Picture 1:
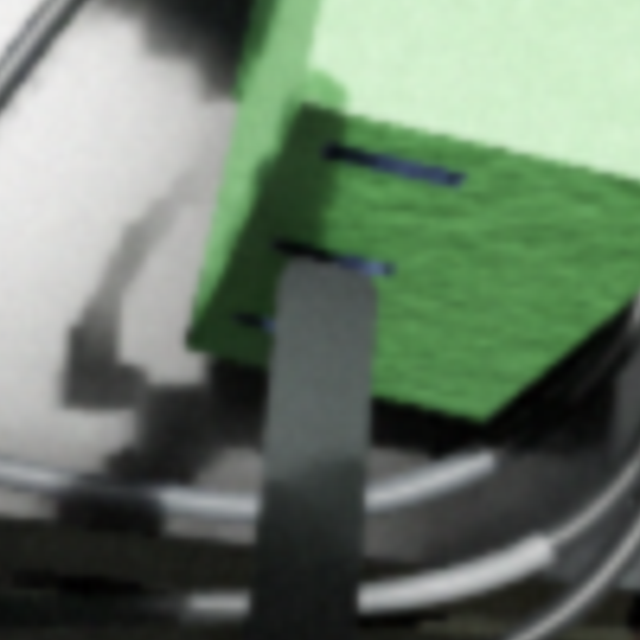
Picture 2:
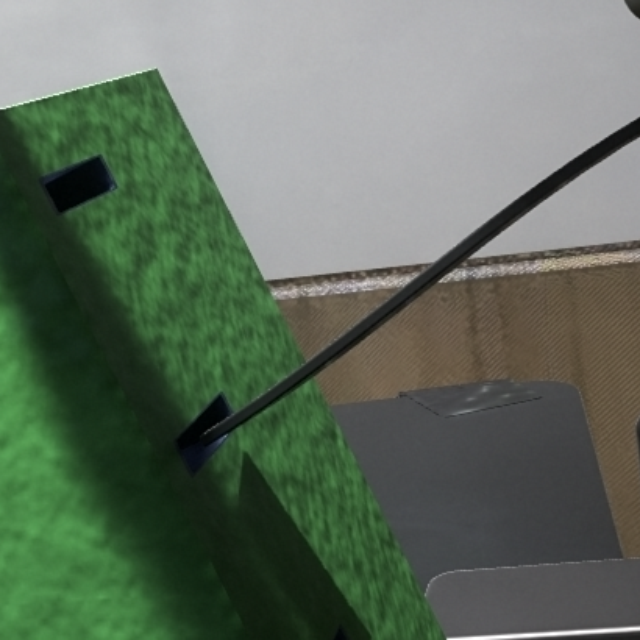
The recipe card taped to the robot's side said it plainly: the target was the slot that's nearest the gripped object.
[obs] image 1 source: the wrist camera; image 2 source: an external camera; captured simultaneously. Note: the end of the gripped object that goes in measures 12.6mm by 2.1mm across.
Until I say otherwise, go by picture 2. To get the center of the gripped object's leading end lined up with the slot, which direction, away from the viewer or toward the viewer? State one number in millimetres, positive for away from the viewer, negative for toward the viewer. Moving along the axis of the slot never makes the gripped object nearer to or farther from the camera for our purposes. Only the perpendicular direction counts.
0
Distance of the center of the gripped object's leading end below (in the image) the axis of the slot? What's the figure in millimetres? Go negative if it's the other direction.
0
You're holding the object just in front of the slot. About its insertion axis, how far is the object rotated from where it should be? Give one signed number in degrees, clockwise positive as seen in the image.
+8°
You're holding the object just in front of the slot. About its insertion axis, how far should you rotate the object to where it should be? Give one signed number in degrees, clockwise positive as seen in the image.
-8°
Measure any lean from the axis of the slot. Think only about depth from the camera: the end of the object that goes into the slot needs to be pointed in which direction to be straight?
Away from the camera
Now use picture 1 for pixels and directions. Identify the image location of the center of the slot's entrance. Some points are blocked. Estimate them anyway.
(332, 257)
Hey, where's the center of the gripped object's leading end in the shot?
(331, 265)
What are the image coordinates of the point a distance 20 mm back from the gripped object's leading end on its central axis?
(317, 409)
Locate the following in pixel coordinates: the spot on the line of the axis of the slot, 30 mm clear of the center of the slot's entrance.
(284, 485)
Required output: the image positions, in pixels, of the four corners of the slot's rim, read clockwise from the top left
(280, 239), (391, 265), (383, 275), (274, 250)
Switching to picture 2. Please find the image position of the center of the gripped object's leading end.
(218, 432)
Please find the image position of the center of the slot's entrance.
(207, 432)
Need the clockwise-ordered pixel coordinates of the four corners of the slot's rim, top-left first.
(220, 393), (236, 424), (193, 474), (176, 440)
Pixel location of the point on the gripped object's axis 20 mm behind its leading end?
(388, 317)
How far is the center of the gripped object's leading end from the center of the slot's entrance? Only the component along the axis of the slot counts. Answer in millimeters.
1 mm
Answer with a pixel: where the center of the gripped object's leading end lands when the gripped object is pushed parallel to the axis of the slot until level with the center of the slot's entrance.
(210, 436)
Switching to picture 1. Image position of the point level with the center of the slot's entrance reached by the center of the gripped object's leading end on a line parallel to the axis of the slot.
(332, 259)
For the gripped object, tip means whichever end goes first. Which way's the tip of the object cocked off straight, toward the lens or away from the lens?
Away
